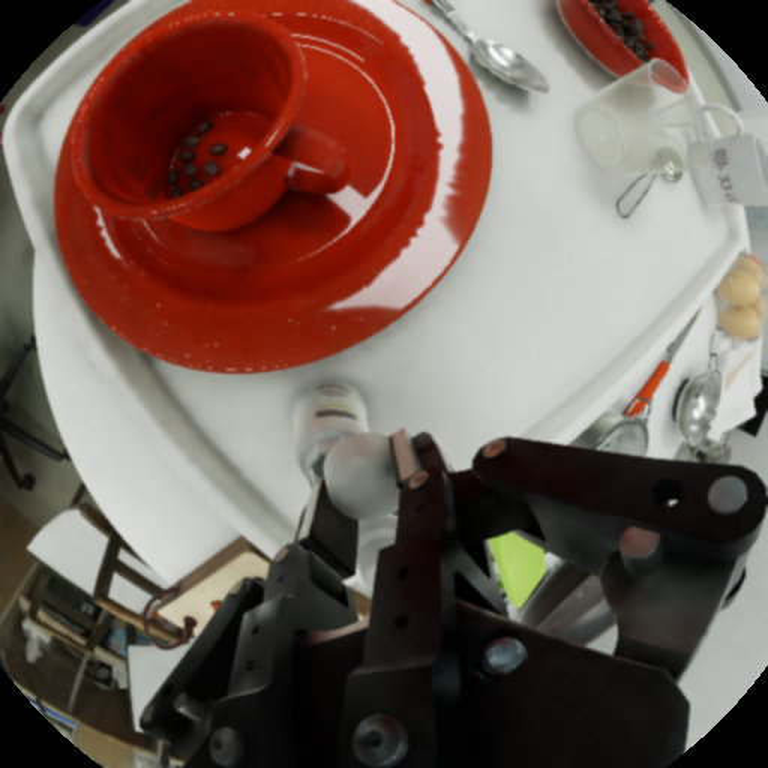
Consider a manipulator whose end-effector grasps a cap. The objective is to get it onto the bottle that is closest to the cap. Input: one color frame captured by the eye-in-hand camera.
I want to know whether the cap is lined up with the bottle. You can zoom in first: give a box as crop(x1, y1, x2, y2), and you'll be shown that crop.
crop(270, 360, 450, 540)
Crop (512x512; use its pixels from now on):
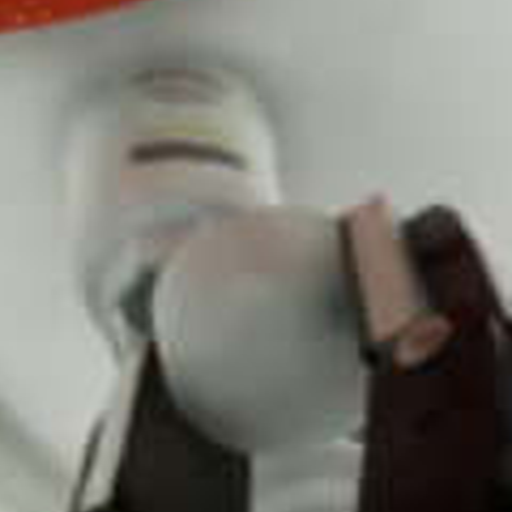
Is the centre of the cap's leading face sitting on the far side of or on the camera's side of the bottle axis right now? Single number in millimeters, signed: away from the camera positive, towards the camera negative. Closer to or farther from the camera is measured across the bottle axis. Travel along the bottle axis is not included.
-8
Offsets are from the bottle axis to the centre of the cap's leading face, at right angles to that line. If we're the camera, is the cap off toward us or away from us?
toward us
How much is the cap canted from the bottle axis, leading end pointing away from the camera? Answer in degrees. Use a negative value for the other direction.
-4
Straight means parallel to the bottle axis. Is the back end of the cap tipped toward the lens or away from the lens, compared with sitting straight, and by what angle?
Away from the lens, 4°
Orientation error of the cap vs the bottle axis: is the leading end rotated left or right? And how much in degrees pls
Right, 3 degrees
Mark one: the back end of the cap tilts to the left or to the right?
left
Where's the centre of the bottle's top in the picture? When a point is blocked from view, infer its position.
[190, 327]
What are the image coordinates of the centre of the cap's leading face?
[273, 309]
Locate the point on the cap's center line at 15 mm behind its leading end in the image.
[285, 382]
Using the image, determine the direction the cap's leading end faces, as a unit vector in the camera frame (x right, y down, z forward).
[-0.15, -0.38, 0.91]
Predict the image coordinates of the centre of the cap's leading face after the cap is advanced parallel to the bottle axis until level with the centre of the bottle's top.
[261, 269]
